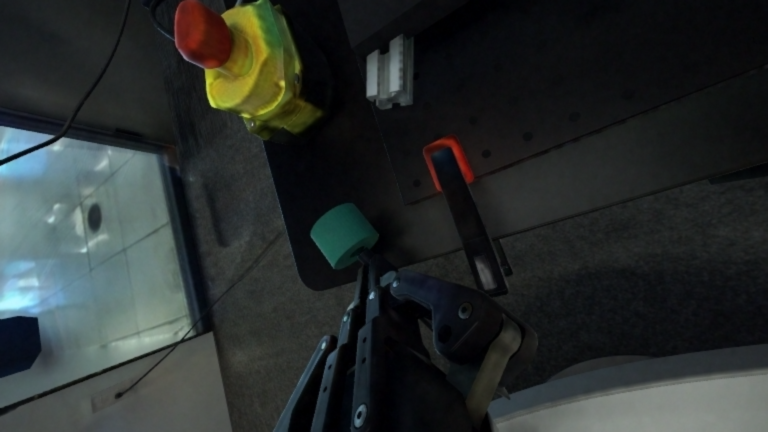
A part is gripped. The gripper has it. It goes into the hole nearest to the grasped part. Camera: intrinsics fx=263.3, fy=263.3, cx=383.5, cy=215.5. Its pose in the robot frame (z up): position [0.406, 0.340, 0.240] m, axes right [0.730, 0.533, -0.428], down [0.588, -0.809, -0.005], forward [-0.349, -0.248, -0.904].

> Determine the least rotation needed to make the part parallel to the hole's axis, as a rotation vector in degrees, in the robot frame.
[-3, -18, 1]
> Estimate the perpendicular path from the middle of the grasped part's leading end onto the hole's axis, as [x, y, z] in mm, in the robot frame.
[-0.3, -1.9, 1.4]
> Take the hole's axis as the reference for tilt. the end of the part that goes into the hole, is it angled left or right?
left
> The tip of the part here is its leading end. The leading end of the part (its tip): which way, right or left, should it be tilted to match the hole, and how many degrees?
Right, 8°
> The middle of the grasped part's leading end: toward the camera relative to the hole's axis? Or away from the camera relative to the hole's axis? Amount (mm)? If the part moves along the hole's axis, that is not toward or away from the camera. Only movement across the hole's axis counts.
Can't tell exactly from this view: probably between 9.0 mm toward and 3.0 mm away. I'd look again from closer, or from another side.
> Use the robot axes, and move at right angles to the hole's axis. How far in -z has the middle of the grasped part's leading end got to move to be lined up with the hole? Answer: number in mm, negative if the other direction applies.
-1.4
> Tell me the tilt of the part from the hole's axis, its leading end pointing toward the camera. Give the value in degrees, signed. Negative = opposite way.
16
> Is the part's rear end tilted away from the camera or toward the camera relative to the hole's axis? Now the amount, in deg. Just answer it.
Away, 16°
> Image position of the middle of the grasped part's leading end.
[361, 251]
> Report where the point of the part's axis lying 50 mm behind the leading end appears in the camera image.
[413, 303]
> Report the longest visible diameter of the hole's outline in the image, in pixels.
18 px
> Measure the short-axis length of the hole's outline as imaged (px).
5 px
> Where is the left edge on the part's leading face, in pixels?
[356, 257]
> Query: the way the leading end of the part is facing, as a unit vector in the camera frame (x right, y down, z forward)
[-0.71, -0.70, 0.00]
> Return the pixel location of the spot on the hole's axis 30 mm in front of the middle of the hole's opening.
[384, 287]
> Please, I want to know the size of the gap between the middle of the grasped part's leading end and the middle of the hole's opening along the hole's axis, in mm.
1.9 mm
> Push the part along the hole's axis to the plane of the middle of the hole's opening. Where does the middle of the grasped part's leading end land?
[360, 249]
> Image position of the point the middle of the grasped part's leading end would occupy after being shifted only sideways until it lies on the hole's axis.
[358, 253]
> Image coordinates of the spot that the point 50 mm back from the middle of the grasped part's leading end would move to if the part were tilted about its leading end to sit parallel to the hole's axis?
[408, 312]
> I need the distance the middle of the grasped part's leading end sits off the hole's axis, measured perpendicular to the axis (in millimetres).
2.4 mm
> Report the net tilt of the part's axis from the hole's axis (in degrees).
18°
